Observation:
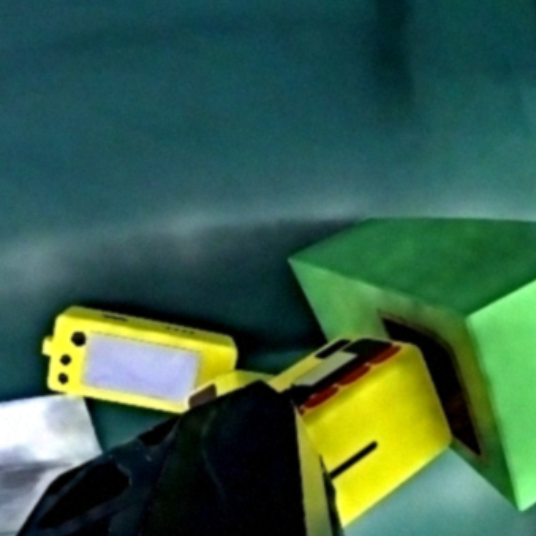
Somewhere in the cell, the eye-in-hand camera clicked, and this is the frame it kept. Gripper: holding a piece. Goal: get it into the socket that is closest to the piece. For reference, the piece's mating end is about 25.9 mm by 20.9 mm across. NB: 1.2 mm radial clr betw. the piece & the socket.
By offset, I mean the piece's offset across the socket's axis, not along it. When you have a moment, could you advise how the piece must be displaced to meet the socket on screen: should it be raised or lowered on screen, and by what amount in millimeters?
Lowered, 2.6 mm
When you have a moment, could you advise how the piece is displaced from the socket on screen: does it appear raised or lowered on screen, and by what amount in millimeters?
Raised, 2.6 mm
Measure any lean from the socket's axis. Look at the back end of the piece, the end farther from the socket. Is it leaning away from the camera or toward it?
Toward it
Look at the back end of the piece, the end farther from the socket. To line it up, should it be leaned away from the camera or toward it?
Away
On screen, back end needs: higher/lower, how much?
Higher, 5.7°
